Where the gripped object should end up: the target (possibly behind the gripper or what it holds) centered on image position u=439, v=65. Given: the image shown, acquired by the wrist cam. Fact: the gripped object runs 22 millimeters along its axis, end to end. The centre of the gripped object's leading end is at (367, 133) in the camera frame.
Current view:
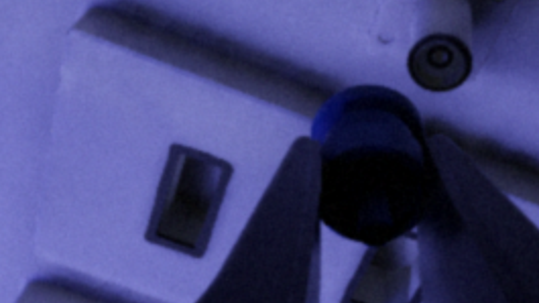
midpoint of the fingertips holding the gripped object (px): (364, 157)
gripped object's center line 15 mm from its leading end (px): (375, 200)
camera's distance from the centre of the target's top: 10.2 cm
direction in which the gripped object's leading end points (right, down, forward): [-0.03, -0.54, 0.84]
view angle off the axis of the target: 28°
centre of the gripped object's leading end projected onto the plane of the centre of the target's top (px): (371, 109)
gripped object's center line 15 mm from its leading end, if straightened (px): (353, 204)
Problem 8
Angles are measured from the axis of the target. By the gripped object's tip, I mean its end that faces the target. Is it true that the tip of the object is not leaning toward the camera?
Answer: Yes
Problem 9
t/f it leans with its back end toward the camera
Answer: true
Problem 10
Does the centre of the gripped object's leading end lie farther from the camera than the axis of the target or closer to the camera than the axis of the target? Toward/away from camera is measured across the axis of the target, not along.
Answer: farther
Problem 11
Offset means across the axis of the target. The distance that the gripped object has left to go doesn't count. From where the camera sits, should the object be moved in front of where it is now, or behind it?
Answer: in front
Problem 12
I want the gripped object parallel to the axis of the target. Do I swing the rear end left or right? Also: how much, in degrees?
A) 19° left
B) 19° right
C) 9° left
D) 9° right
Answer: C
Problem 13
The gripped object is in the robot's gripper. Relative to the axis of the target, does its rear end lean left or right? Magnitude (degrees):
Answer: 9° right
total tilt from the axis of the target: 10°
